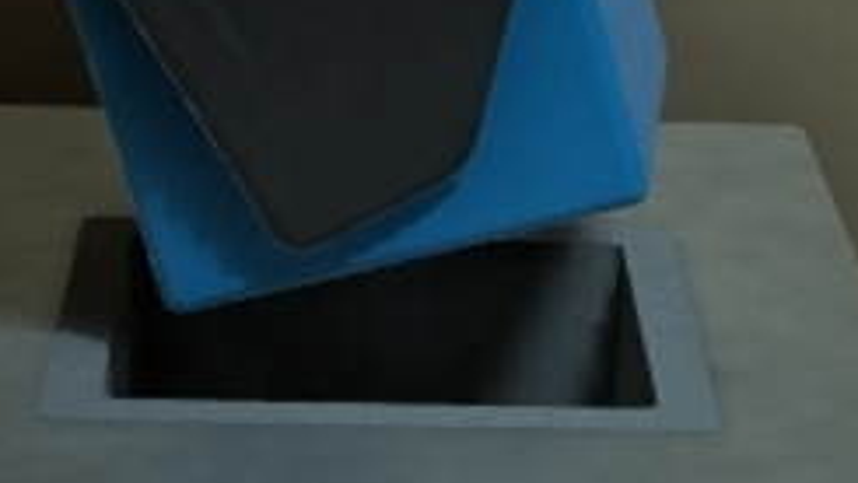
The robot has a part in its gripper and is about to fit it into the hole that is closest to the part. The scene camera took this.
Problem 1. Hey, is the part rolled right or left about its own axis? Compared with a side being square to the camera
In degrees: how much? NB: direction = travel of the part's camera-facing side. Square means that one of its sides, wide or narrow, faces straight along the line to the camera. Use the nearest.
Left, 10°
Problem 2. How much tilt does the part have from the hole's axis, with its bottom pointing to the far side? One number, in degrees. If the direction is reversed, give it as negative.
0
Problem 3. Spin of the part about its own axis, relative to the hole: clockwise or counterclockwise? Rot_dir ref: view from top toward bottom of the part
Clockwise
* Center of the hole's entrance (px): (379, 315)
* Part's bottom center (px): (432, 186)
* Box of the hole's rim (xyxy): [99, 231, 659, 409]
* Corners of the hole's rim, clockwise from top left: (131, 231), (622, 243), (659, 409), (99, 398)
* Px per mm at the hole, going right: 16.1
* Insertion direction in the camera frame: [-0.05, 0.96, 0.26]
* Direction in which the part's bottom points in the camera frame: [0.25, 0.93, 0.27]
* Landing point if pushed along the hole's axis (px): (428, 313)
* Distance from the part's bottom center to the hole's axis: 3.1 mm
